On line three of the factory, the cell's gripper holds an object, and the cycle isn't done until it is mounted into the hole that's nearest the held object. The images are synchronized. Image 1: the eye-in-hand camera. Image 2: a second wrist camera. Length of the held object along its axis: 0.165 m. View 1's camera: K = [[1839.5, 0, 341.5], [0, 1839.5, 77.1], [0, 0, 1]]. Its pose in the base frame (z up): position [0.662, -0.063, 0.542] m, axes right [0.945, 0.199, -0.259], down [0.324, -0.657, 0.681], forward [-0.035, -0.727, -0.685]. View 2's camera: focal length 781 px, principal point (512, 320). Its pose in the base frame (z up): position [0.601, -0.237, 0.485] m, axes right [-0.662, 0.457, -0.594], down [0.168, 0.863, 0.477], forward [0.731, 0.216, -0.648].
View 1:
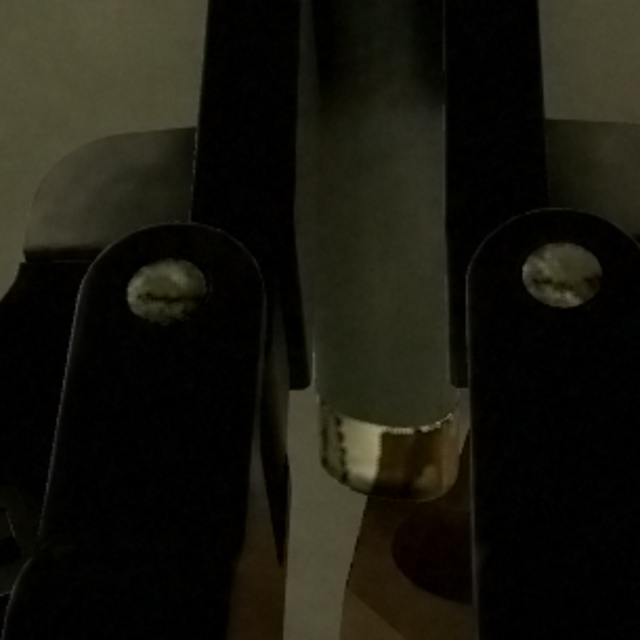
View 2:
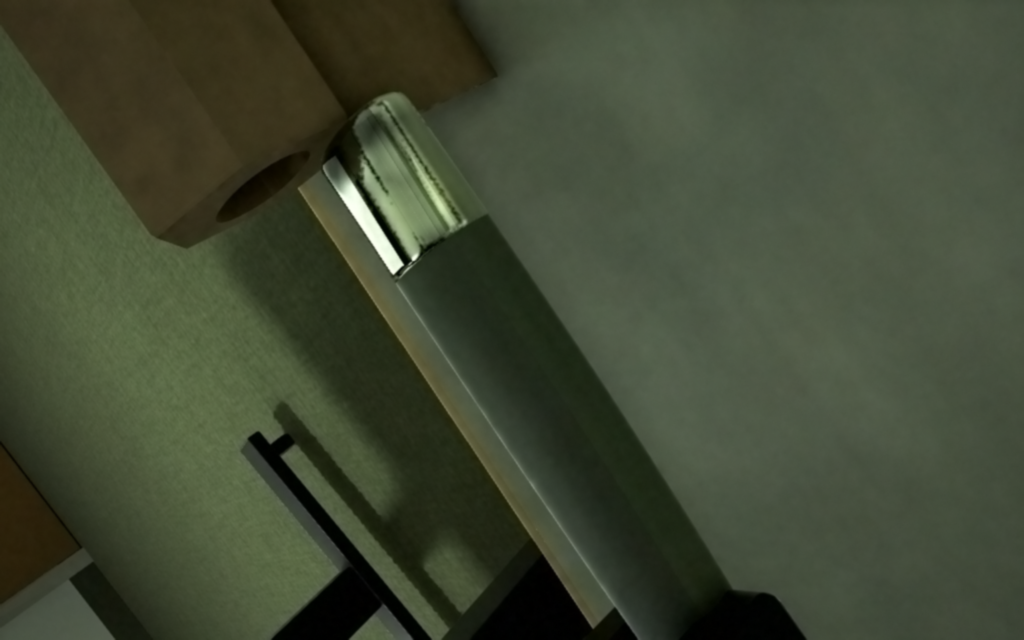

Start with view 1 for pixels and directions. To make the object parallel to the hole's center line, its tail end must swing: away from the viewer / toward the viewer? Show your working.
If it were straight, the object would be seen about 33° from end-on
It's seen about 30° from end-on
Its tail end leans 33 - 30 = 3° toward the viewer, so its leading end points away from the viewer
=> Away
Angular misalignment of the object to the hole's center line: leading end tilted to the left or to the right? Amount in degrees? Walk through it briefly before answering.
Leading end at (388, 466)
50 mm back along its center line: (382, 193)
If it were straight, that would be at (426, 178)
The difference has a component of 39.5 px to the left
At about 10.59 px/mm, that's 39.5 / 10.59 = 3.7 mm
Its tail end leans asin(3.7 / 50) = 4° that way, so its leading end points to the right
=> 4° right
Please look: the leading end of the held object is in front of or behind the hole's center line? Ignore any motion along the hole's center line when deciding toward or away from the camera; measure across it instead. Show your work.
View 1: leading end at (388, 466), hole at (467, 557)
View 2: leading end at (357, 127), hole at (262, 187)
Let g be the gap along the axis, d the offset away from view 1's camera, and s the offset to the right in view 1
s ≈ -10.4 mm
In view 1 it looks 7.8 mm out along the axis: 0.51 g + 0.86 d + 0.04 s = 7.8
In view 2 it looks -0.2 mm out along the axis: 0.98 g + 0.09 d + 0.18 s = -0.2
Solving: g = 0.9 mm, d = 9.0 mm
=> Behind
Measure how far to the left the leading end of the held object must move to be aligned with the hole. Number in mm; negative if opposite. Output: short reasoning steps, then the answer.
Leading end at (388, 466), hole at (467, 557)
Gap along the axis ≈ 0.9 mm
Pushed straight in, it lands at (387, 471)
Its miss has a component of 92.6 px to the left
Scale that way ≈ 8.91 px/mm
Offset = 92.6 / 8.91 = 10.4 mm
=> -10.4
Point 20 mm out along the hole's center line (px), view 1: (487, 457)
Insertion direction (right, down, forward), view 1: [-0.05, 0.70, 0.71]
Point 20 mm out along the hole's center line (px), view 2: (359, 327)
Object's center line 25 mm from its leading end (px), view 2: (478, 308)
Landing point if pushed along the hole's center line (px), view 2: (352, 120)
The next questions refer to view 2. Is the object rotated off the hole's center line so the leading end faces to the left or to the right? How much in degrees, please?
0°
